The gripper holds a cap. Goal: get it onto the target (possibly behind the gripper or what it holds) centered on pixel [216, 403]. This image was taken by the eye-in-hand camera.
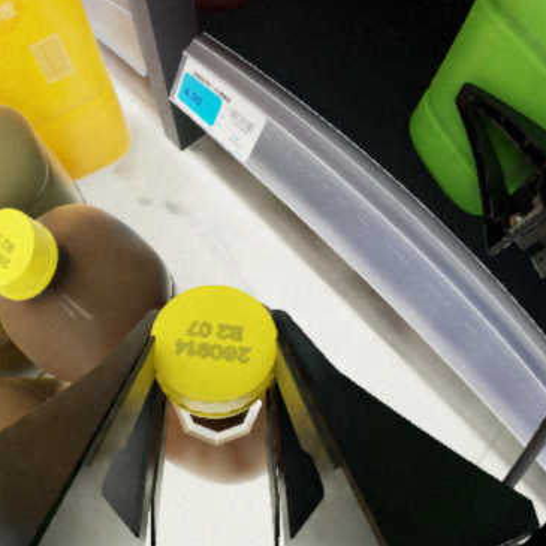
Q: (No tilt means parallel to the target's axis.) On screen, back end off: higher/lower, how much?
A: Higher, 16°
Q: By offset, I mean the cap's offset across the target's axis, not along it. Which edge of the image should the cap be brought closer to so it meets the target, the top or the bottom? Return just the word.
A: bottom
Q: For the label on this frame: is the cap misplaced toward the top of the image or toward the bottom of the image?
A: Top
